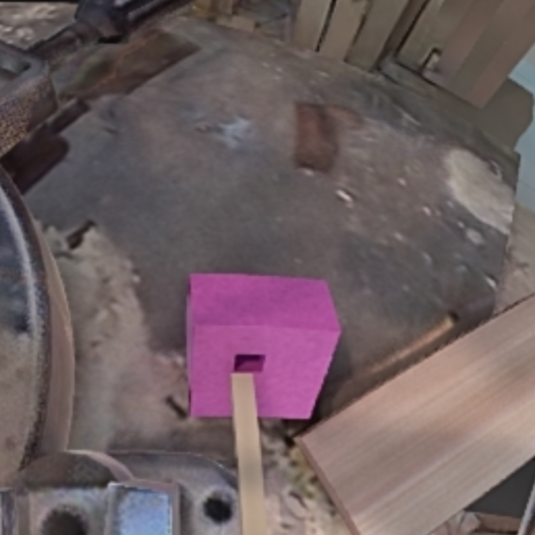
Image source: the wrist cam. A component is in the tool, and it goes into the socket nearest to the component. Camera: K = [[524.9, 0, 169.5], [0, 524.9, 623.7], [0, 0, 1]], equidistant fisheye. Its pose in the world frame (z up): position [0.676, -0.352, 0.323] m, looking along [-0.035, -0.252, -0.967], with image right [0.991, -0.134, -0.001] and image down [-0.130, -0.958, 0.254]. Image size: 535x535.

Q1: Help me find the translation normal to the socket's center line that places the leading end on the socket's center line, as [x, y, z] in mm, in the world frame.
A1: [3.3, 1.5, 3.4]
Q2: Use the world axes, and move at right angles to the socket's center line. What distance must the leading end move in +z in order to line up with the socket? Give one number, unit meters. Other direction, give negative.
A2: 0.003
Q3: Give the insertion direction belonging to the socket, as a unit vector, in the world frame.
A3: [0.10, 0.87, -0.48]
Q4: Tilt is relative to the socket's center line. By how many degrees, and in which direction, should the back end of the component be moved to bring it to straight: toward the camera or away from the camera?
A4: 6°, toward the camera
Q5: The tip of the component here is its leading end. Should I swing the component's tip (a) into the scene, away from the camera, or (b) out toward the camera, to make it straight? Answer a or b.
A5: a
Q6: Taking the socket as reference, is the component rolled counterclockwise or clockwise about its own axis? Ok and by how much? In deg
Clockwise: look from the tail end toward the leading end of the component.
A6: Unclear from this view: probably between 13° clockwise and 22° counterclockwise. A closer look or another angle would help.
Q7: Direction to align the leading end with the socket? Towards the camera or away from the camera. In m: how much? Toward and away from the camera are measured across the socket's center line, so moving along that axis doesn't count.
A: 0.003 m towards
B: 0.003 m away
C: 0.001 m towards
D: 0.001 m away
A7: A
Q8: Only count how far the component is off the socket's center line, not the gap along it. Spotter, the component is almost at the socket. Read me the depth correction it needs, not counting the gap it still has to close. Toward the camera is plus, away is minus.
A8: +3 mm
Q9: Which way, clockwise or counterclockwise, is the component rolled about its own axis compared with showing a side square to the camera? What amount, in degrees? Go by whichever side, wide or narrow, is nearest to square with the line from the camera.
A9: Unclear from this view: somewhere between 18° clockwise and 18° counterclockwise. I'd look again from closer, or from another side.
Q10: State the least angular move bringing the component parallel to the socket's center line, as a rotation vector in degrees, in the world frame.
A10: [-6, 0, 0]
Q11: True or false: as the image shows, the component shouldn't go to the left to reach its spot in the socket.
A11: True
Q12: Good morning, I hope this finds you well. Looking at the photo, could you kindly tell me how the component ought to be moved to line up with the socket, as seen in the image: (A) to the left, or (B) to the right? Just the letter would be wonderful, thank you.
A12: B
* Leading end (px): [240, 378]
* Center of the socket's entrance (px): [249, 363]
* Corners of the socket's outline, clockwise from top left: [235, 353], [265, 354], [262, 372], [233, 371]
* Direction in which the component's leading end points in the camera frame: [-0.02, -0.99, 0.14]
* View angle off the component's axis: 55°
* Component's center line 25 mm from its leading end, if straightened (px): [246, 431]
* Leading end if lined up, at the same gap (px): [250, 371]
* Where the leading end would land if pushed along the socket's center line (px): [239, 369]
